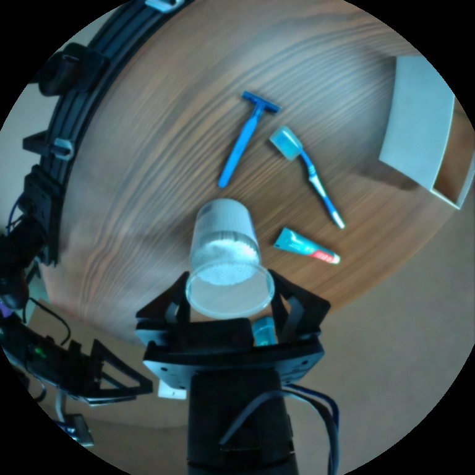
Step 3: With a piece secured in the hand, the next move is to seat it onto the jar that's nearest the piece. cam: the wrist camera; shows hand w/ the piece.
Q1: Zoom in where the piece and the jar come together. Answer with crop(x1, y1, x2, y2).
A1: crop(170, 190, 330, 350)
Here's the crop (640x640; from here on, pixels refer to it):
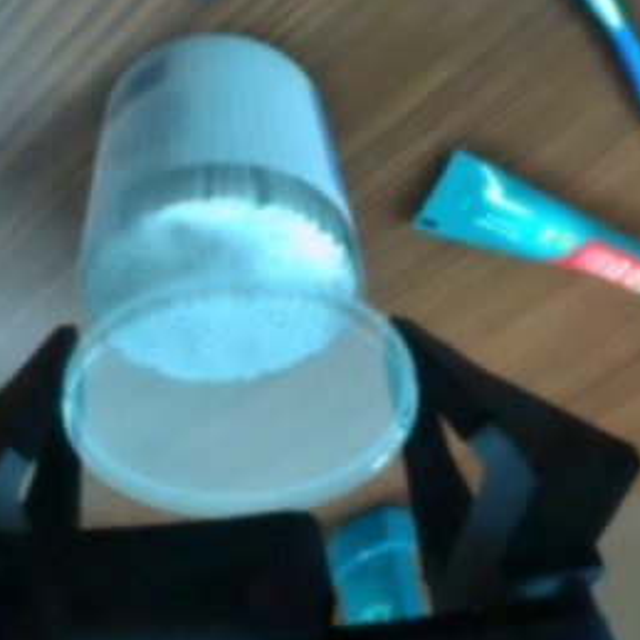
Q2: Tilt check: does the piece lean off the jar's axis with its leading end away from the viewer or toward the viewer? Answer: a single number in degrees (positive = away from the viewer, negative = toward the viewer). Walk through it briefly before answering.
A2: If it were straight, the piece would be seen about 56° from end-on
It's seen about 50° from end-on
Its rear end leans 56 - 50 = 6° toward the viewer, so its leading end points away from the viewer
Answer: 6
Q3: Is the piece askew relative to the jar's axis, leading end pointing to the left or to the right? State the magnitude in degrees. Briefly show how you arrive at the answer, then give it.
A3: Leading end at [240, 407]
10 mm back along its center line: [242, 441]
If it were straight, that would be at [243, 443]
The difference has a component of 0.6 px to the left
At about 4.55 px/mm, that's 0.6 / 4.55 = 0.1 mm
Its rear end leans asin(0.1 / 10) = 1° that way, so its leading end points to the right
Answer: 1° right
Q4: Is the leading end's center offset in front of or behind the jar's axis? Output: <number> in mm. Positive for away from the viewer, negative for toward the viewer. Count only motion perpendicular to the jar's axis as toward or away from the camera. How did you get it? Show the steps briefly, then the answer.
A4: Leading end at [240, 407], jar at [221, 304]
Gap along the axis ≈ 32.1 mm
Pushed straight on, it lands at [233, 304]
Its miss has a component of 0.5 px away from the viewer
Scale that way ≈ 2.58 px/mm
Offset = 0.5 / 2.58 = 0.2 mm
Answer: 0.2
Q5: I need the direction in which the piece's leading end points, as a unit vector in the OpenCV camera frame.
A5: [-0.07, -0.54, 0.84]
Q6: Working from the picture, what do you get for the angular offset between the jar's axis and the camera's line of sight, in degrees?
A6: 48
